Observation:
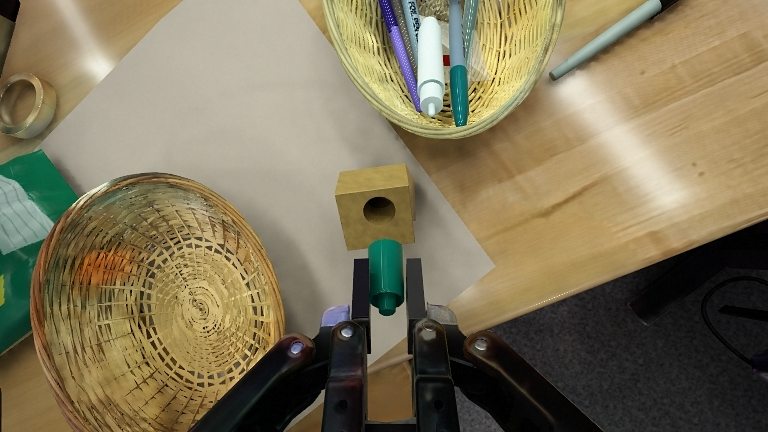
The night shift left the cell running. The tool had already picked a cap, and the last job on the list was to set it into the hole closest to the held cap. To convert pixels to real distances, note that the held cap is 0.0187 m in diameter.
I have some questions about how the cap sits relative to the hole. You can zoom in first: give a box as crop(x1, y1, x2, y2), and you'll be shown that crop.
crop(300, 140, 480, 320)
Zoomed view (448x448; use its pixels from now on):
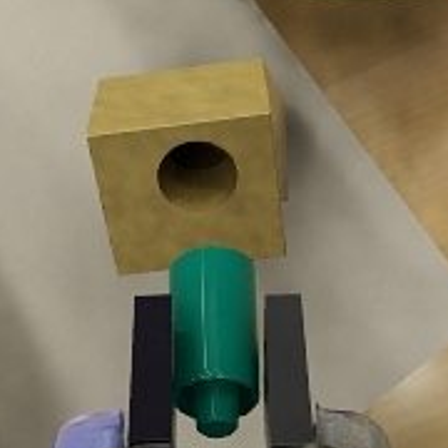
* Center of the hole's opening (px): [197, 177]
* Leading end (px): [212, 274]
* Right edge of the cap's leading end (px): [257, 273]
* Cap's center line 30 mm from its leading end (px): [216, 400]
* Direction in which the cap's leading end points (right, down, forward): [-0.02, -0.73, 0.69]
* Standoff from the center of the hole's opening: 35.5 mm
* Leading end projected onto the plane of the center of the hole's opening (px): [210, 191]
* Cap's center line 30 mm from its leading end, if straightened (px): [215, 369]

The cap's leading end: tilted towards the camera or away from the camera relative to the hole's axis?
Towards

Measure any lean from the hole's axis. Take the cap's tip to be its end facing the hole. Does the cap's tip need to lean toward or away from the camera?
It needs to lean away from the camera.

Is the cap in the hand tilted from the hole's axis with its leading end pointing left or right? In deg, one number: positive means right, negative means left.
0

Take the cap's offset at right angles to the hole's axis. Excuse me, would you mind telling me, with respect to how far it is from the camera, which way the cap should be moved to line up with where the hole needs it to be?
Nearer the camera

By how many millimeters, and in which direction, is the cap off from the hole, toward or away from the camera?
3.9 mm away from the camera

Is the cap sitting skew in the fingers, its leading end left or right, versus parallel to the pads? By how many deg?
Left, 1°
